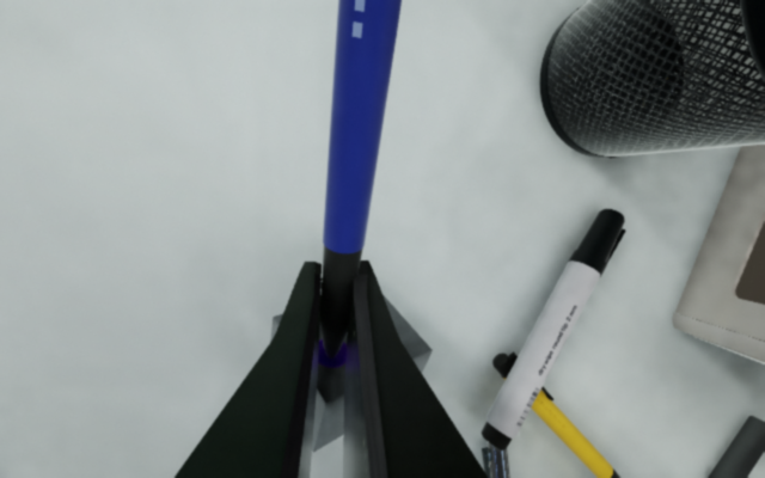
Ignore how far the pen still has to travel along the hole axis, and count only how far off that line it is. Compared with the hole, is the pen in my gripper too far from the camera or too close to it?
It's too close to the camera.
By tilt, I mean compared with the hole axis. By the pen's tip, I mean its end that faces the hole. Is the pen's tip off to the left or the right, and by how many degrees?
The right, 4.7°
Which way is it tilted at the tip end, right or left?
right
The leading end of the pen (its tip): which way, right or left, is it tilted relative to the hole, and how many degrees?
Right, 4.7°
